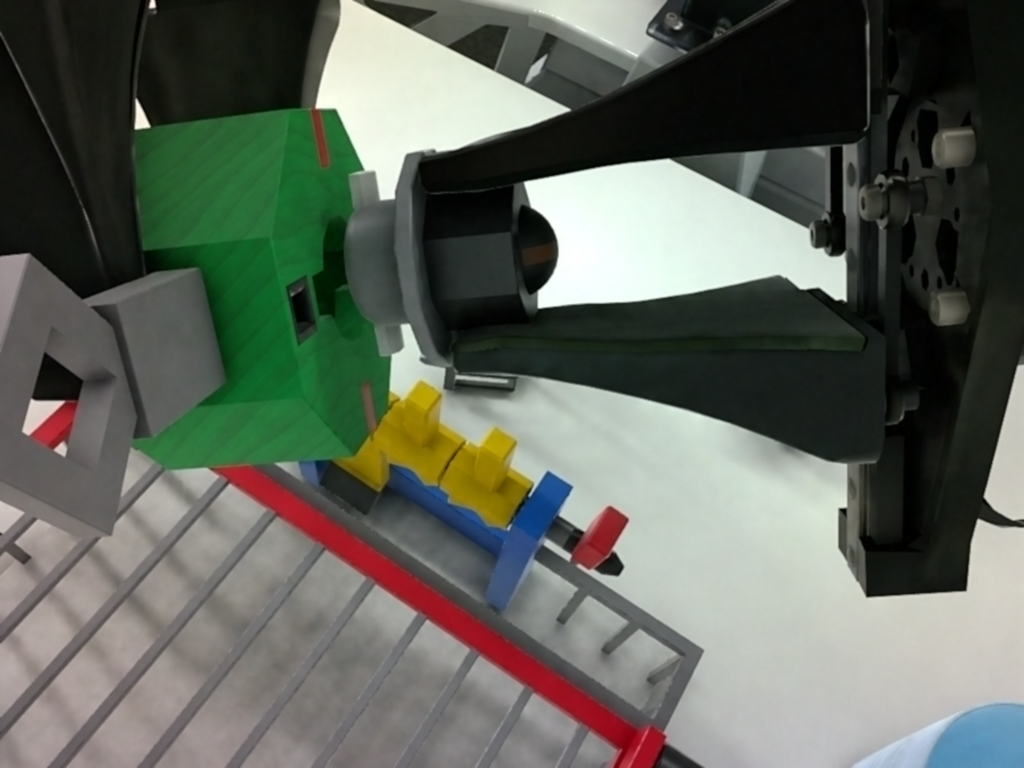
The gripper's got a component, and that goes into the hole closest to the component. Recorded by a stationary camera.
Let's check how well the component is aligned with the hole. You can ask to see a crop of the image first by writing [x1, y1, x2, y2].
[200, 0, 680, 480]
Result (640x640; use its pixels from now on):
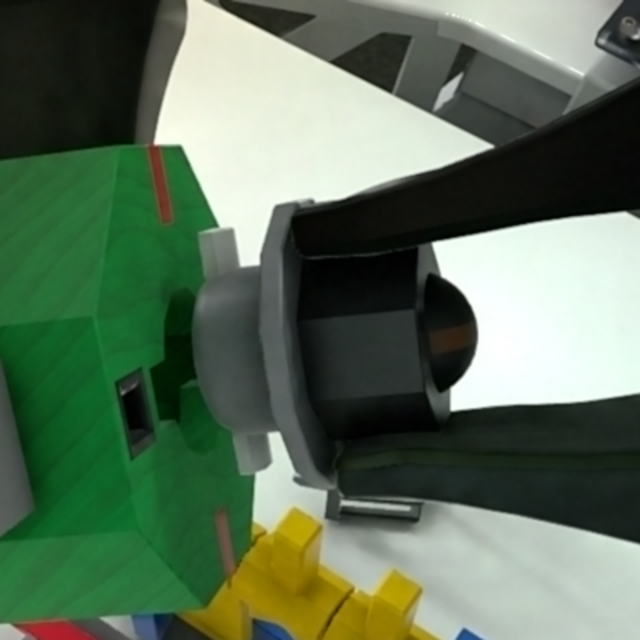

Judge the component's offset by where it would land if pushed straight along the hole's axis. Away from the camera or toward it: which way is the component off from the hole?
toward

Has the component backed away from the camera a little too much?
No
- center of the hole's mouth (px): (193, 372)
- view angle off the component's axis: 70 degrees
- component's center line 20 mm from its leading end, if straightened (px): (354, 340)
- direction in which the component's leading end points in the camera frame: [-0.98, 0.06, 0.19]

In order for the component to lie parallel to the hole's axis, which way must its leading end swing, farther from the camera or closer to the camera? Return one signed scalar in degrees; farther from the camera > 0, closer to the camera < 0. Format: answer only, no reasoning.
-4

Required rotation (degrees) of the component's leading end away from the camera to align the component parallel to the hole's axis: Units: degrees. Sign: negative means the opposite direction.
-4
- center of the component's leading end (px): (219, 354)
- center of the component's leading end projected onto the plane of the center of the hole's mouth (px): (181, 358)

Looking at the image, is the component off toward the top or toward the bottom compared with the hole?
It's off toward the top of the image.

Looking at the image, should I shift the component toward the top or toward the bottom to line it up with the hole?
Shift it toward the bottom of the image.
